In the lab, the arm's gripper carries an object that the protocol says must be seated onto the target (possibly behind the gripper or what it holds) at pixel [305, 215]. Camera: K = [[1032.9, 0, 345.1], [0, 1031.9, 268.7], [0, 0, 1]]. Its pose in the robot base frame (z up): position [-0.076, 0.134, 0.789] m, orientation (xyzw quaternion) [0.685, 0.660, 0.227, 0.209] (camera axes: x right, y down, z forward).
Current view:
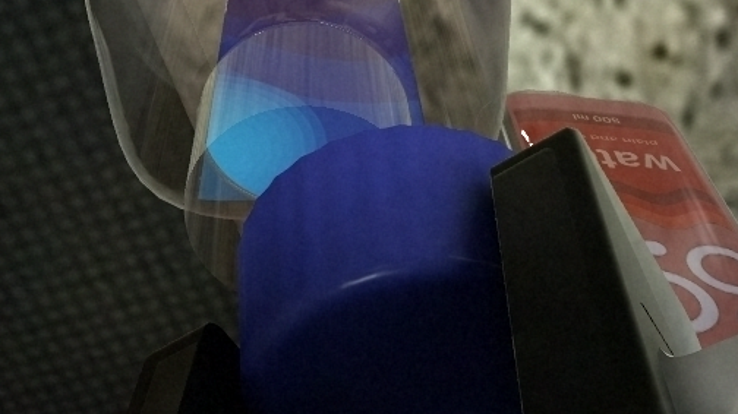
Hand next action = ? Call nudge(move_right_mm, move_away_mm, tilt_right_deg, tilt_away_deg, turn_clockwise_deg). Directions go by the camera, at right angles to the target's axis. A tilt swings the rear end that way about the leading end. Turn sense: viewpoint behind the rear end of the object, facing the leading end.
nudge(-9.3, 2.5, -1, -8, 0)
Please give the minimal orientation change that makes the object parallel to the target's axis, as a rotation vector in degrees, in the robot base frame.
[1, -8, 0]
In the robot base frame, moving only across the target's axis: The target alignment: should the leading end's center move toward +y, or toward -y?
-y
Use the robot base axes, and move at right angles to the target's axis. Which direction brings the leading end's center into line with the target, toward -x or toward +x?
+x
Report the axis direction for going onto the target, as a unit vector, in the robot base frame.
[0.00, 0.00, -1.00]
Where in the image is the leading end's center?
(401, 258)
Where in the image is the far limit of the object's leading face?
(404, 366)
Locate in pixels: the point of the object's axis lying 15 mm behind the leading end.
(420, 379)
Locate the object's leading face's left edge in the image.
(238, 272)
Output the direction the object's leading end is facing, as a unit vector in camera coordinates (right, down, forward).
[-0.06, -0.69, 0.72]
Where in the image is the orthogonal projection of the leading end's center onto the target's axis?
(306, 286)
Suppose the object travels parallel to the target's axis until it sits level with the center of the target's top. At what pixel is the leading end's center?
(392, 188)
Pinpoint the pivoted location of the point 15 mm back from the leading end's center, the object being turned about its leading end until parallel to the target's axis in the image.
(416, 363)
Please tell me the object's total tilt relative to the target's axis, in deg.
8°
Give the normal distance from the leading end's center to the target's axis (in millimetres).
10 mm
